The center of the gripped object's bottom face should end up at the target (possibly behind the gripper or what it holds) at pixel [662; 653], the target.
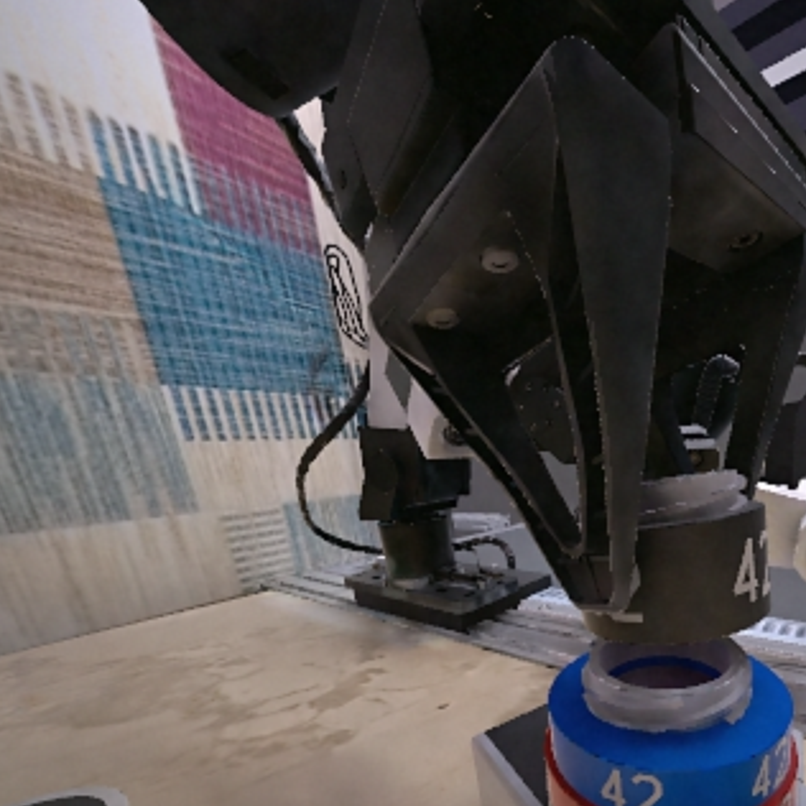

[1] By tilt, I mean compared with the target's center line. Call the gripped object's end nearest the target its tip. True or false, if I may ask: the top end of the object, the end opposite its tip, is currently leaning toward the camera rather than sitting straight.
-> False
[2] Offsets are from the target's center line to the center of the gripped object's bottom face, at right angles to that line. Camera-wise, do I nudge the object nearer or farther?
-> nearer
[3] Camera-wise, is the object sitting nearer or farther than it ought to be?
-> farther
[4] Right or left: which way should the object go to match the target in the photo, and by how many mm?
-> Left, 3 mm
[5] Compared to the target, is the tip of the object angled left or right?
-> Right.
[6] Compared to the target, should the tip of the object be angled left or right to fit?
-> Left.
